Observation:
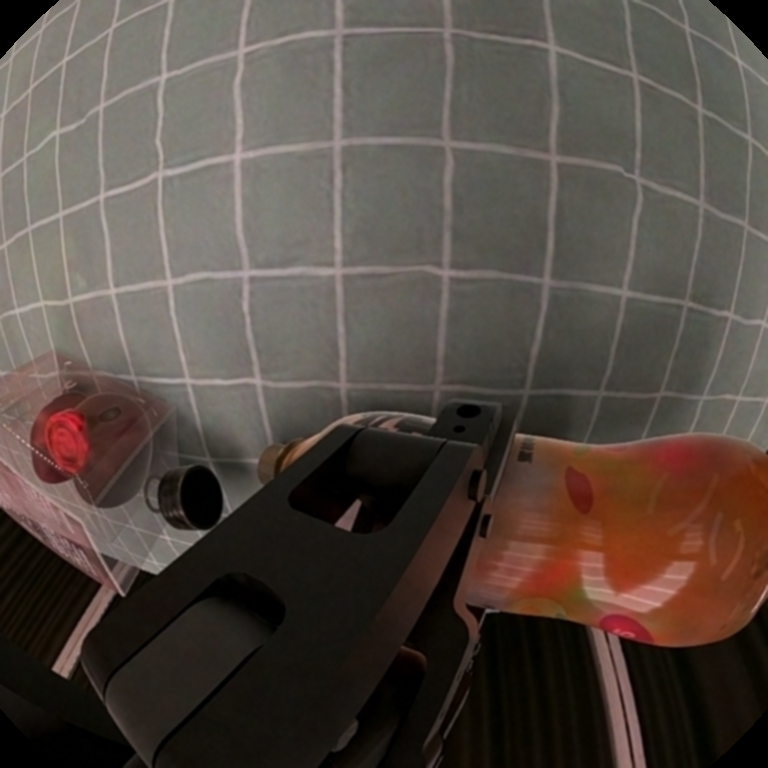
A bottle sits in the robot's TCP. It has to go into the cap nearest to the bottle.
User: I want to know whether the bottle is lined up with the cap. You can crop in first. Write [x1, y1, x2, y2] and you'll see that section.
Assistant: [160, 400, 330, 570]
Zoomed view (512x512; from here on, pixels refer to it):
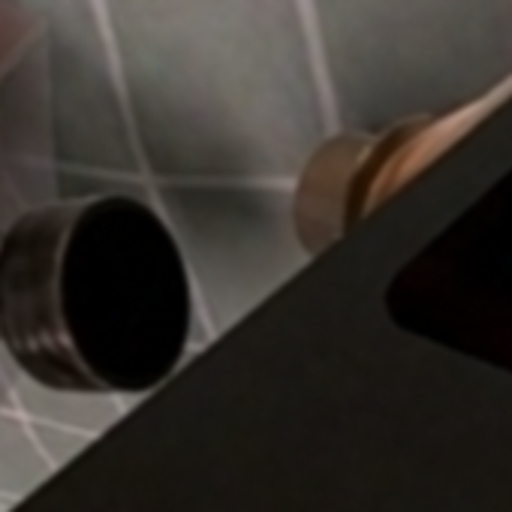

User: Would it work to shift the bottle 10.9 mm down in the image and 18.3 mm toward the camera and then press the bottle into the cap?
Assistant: Not yet. Tilt the bottle's tail end 19° up in the image and 15° away from the camera, pivoting on its leading end. Then make that move, and guide it straight in.
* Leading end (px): [343, 199]
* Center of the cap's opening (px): [129, 294]
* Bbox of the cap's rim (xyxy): [67, 207, 184, 380]
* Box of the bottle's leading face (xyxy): [291, 131, 391, 266]
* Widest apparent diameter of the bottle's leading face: 137 px
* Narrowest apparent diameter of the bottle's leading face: 96 px
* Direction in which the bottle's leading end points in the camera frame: [-0.88, -0.06, 0.48]
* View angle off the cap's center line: 47°
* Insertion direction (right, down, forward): [-0.96, 0.22, 0.18]
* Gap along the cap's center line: 32.2 mm
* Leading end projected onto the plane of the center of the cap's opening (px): [190, 220]
